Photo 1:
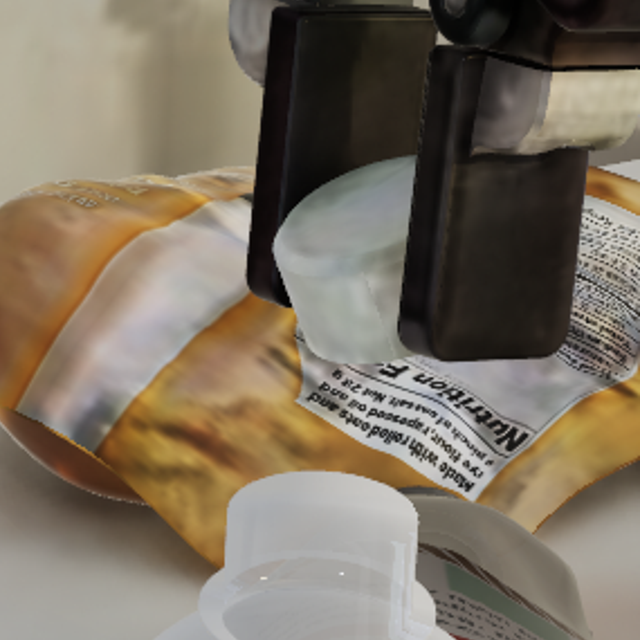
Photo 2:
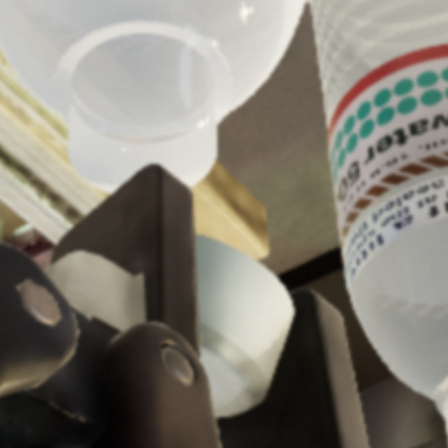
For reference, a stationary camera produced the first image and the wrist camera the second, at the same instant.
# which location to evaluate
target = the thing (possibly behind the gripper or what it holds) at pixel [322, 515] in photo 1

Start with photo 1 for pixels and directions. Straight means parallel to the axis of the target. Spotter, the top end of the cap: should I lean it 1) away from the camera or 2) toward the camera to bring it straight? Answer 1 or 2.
1
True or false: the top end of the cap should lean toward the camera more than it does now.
False
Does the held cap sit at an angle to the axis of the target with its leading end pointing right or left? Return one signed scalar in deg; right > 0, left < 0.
21.4
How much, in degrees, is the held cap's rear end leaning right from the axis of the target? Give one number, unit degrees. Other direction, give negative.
-21.4
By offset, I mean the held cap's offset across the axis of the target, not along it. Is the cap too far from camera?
Yes
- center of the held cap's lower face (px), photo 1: (409, 304)
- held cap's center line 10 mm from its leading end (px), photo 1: (384, 235)
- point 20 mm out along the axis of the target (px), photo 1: (332, 372)
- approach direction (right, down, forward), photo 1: [-0.02, 0.89, 0.45]
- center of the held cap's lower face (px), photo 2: (202, 287)
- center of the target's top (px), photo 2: (142, 150)
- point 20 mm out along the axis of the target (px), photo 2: (142, 249)
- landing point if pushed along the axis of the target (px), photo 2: (197, 137)
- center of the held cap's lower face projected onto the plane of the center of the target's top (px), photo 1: (395, 513)
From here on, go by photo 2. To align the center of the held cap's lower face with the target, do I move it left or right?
left
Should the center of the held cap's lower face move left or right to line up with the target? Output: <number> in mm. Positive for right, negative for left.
-8.7
